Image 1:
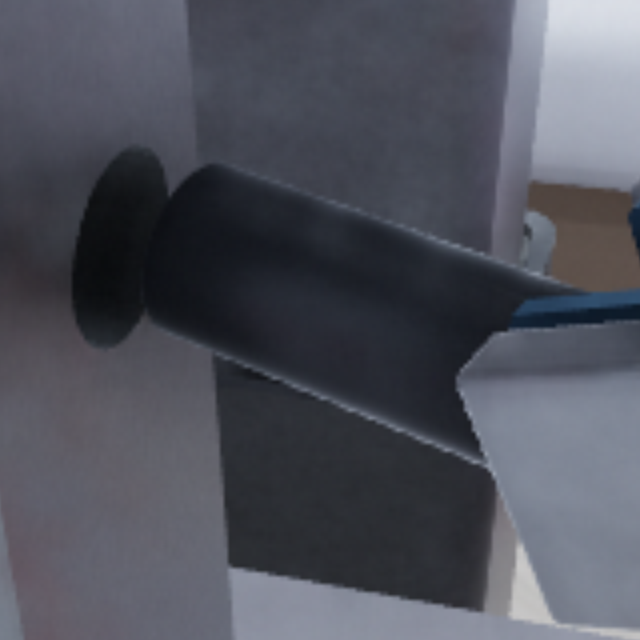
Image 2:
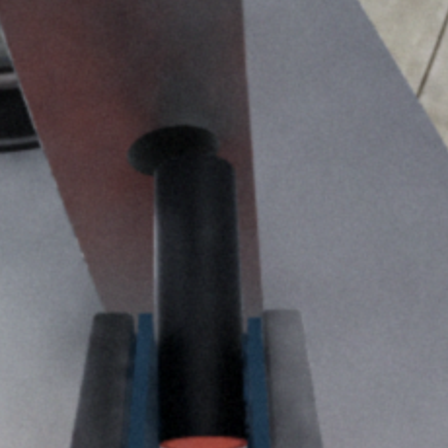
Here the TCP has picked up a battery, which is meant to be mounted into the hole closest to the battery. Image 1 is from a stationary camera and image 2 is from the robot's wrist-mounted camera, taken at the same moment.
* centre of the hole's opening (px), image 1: (122, 248)
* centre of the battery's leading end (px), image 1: (174, 239)
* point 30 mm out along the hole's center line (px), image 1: (495, 327)
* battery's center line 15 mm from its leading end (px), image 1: (339, 303)
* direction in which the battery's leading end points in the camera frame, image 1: [-0.79, -0.36, 0.50]
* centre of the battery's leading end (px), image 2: (194, 164)
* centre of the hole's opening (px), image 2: (173, 152)
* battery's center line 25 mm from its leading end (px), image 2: (198, 296)
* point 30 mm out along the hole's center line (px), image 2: (201, 303)
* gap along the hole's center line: 2.9 mm
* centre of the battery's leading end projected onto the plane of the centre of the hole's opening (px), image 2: (192, 151)
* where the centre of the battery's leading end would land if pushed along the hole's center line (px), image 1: (142, 233)
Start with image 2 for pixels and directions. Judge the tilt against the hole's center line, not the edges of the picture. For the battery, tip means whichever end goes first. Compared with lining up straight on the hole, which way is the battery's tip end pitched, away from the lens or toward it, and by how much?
Toward the lens, 4°
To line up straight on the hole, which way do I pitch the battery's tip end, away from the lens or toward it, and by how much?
Away from the lens, 4°
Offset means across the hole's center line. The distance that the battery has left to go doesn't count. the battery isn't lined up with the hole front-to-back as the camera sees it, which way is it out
back, away from the camera
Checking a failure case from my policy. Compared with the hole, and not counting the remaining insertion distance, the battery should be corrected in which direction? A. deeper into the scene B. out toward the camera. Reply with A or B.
B
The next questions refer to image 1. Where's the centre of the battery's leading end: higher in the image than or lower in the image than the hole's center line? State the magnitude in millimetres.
1.5 mm higher
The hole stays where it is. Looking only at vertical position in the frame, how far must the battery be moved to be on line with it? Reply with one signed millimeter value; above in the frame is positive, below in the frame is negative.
-1.5 mm
